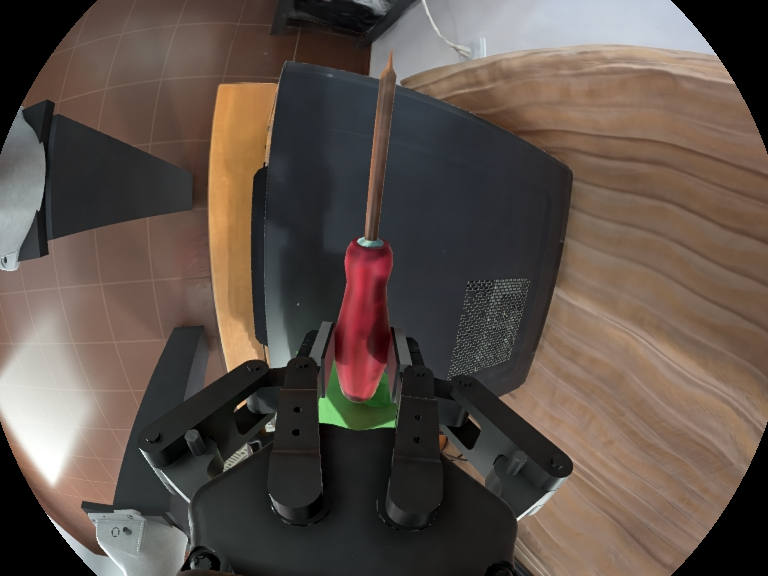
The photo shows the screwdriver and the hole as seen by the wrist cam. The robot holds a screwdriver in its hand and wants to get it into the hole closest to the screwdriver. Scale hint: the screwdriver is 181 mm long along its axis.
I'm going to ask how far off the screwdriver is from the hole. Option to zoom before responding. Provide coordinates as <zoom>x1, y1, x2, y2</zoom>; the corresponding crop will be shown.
<zoom>220, 270, 450, 500</zoom>
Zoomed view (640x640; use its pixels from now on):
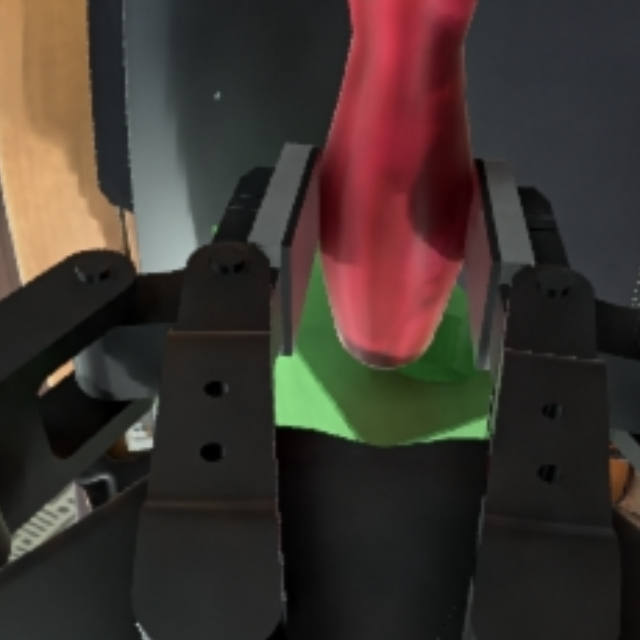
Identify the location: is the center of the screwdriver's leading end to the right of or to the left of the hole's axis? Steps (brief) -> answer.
Leading end at [384, 343], hole at [435, 344]
Gap along the axis ≈ 4.8 mm
Pushed straight in, it lands at [382, 359]
Its miss has a component of 50.6 px to the left
Scale that way ≈ 4.29 px/mm
Offset = 50.6 / 4.29 = 11.8 mm
Answer: left
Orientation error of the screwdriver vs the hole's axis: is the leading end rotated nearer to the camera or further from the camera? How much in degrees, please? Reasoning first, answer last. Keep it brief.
If it were straight, the screwdriver would be seen about 53° from end-on
It's seen about 39° from end-on
Its tail end leans 53 - 39 = 14° nearer to the camera, so its leading end points further from the camera
Answer: 14 deg further
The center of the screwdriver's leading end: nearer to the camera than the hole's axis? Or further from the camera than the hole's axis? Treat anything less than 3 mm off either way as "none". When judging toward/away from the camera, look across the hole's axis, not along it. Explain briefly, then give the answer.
Leading end at [384, 343], hole at [435, 344]
Gap along the axis ≈ 4.8 mm
Pushed straight in, it lands at [382, 359]
Its miss has a component of 21.6 px nearer to the camera
Scale that way ≈ 2.54 px/mm
Offset = 21.6 / 2.54 = 8.5 mm
Answer: nearer
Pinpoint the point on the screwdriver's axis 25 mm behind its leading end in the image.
[389, 267]
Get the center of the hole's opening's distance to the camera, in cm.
19.0 cm
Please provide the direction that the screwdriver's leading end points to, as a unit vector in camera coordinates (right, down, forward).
[-0.11, 0.87, 0.48]
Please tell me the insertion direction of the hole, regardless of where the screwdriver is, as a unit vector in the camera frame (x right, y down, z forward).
[-0.13, 0.96, 0.26]
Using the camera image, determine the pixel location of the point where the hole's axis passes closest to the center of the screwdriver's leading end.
[437, 329]
